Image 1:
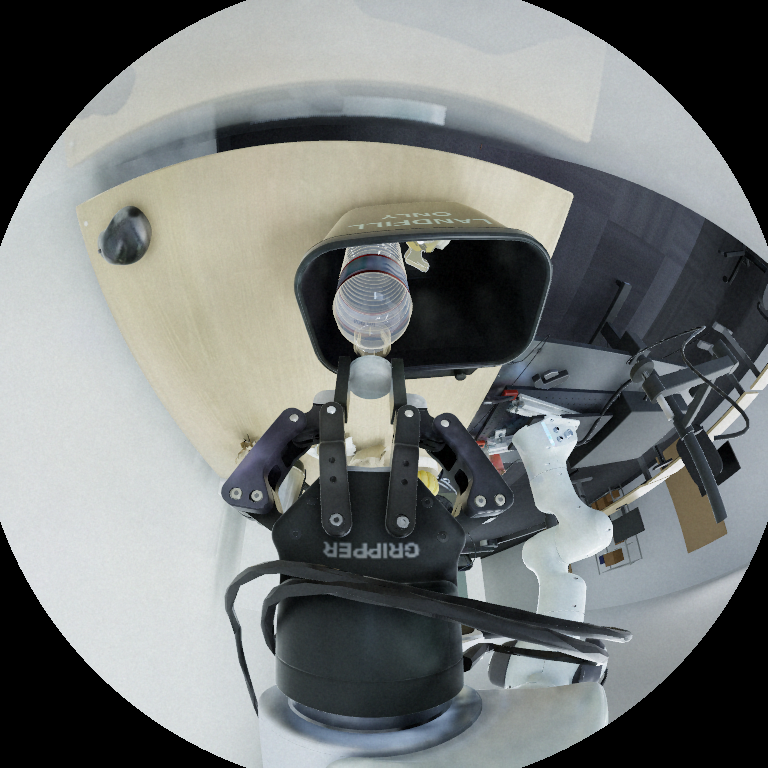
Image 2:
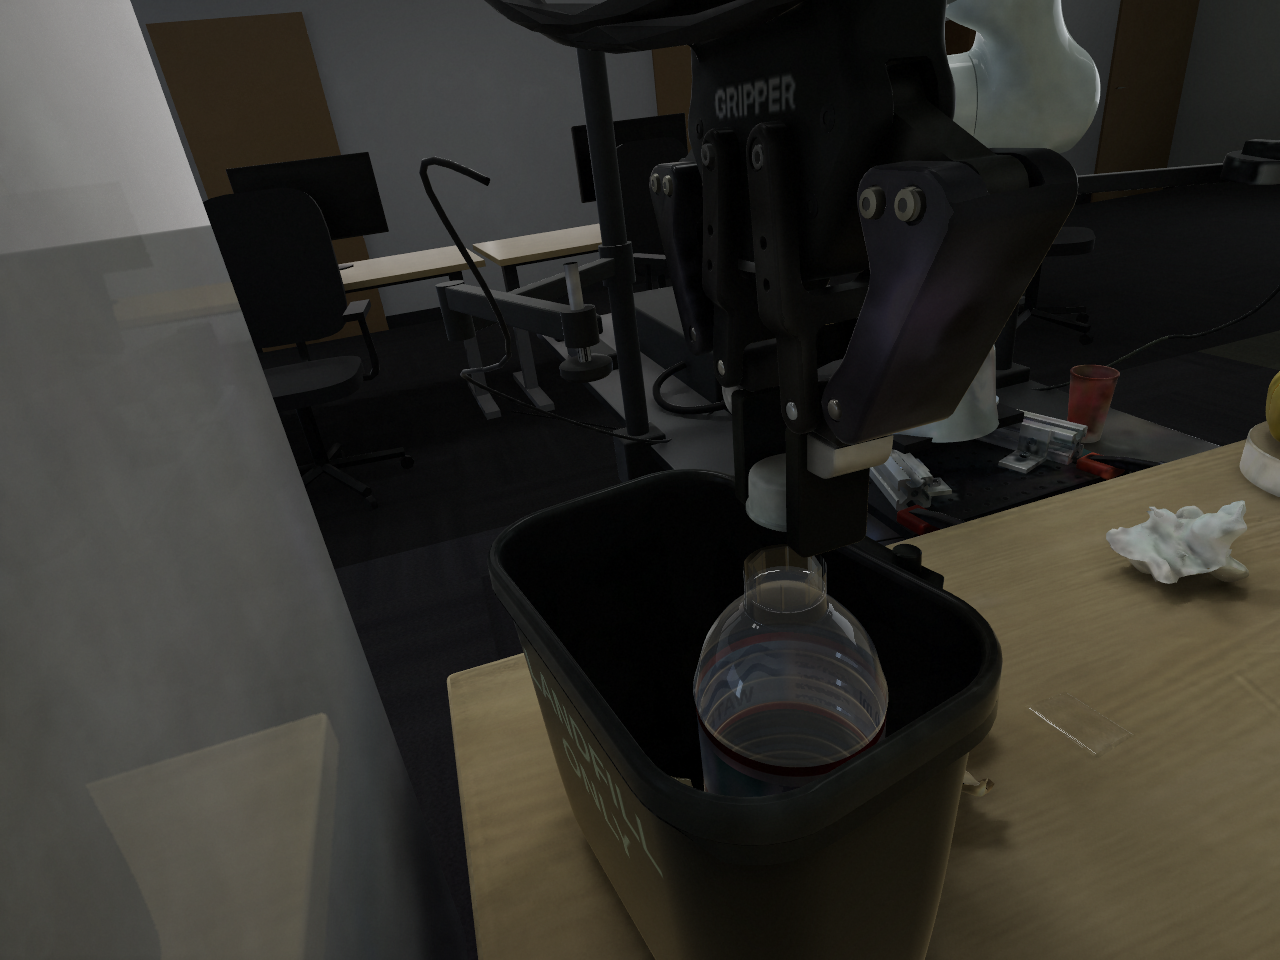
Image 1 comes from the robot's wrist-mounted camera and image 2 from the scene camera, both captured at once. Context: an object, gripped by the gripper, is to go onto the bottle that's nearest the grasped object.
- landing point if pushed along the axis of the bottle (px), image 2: (796, 562)
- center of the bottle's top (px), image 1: (372, 347)
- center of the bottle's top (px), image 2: (784, 565)
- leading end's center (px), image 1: (370, 371)
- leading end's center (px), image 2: (795, 507)
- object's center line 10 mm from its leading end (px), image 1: (370, 383)

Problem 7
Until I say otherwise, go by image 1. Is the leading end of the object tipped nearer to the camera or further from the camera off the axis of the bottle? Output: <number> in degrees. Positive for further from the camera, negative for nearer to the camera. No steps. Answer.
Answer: -1

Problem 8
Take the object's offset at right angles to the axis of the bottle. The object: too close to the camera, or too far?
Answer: Too far
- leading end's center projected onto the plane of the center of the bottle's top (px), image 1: (370, 351)
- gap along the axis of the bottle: 19 mm
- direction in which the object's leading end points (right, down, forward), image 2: [0.10, 0.89, 0.44]
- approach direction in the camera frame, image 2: [0.11, 0.89, 0.44]
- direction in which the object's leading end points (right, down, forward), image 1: [-0.02, -0.75, 0.66]
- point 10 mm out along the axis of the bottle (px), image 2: (783, 537)

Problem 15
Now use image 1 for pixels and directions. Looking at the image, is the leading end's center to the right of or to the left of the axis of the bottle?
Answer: left

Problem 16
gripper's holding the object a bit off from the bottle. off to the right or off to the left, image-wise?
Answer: to the left
